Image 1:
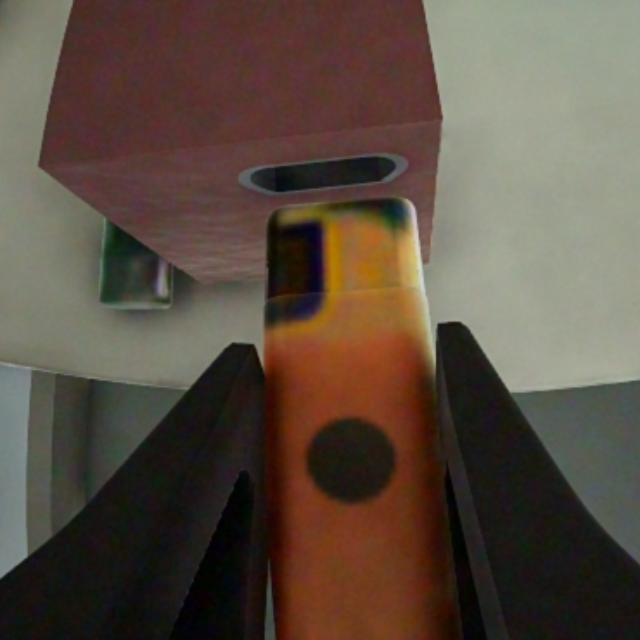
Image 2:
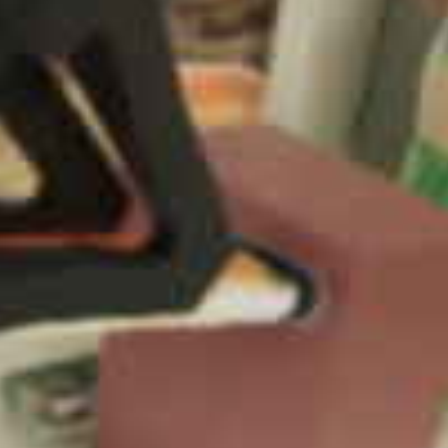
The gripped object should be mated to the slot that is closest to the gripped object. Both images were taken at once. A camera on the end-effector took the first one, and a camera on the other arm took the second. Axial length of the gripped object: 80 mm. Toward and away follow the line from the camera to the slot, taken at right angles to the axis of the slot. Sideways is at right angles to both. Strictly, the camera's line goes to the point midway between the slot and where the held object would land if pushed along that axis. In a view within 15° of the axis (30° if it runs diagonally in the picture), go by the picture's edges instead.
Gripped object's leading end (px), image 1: (340, 213)
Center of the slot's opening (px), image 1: (323, 175)
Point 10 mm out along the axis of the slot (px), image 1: (327, 235)
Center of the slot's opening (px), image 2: (269, 278)
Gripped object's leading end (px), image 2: (252, 279)
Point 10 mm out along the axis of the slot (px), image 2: (230, 286)
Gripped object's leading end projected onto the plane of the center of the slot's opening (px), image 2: (281, 274)
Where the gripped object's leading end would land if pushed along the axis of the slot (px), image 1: (337, 168)
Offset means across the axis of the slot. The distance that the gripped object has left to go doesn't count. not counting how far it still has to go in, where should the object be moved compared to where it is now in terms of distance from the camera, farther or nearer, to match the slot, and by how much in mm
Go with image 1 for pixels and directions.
farther, 2 mm
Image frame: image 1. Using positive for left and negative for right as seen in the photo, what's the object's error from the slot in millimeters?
-2 mm
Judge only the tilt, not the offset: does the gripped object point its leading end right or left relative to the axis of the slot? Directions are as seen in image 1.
Right
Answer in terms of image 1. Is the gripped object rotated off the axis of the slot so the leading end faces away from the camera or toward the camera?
Away
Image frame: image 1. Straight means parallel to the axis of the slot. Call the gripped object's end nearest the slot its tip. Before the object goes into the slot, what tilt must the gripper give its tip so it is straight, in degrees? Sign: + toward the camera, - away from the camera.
+9.3°
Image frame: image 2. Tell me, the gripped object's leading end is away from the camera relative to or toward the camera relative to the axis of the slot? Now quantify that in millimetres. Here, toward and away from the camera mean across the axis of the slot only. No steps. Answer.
Toward, 3 mm
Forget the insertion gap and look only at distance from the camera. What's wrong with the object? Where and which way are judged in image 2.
Too close to the camera.
